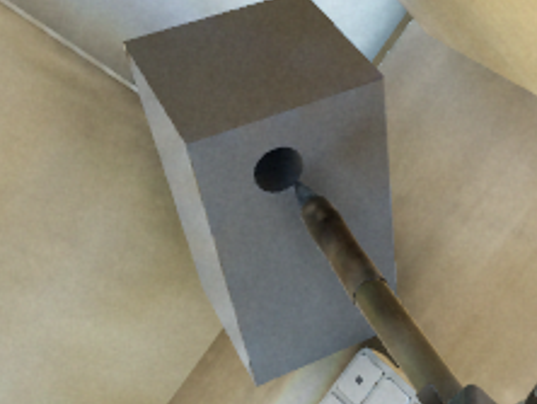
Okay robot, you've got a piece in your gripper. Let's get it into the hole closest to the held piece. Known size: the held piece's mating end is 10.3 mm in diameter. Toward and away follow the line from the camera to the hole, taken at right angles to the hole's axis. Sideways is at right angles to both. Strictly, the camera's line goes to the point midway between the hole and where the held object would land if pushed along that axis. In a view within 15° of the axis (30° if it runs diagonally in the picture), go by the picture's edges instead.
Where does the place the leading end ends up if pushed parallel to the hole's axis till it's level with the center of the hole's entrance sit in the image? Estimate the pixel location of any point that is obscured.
(295, 181)
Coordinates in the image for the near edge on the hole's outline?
(266, 152)
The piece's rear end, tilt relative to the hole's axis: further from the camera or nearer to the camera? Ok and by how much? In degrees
0°
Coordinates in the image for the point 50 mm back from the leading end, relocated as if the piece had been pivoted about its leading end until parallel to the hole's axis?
(374, 291)
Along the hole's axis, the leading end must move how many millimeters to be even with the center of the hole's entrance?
1.0 mm
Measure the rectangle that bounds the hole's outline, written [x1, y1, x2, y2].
[253, 146, 303, 192]
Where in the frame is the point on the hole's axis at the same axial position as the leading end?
(280, 172)
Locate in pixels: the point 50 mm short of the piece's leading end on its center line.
(372, 292)
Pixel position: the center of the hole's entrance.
(279, 170)
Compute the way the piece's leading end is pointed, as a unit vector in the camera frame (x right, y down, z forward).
[-0.47, -0.68, 0.56]
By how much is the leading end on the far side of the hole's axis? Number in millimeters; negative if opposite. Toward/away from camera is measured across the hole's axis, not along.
+7.1
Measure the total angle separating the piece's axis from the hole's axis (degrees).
1°
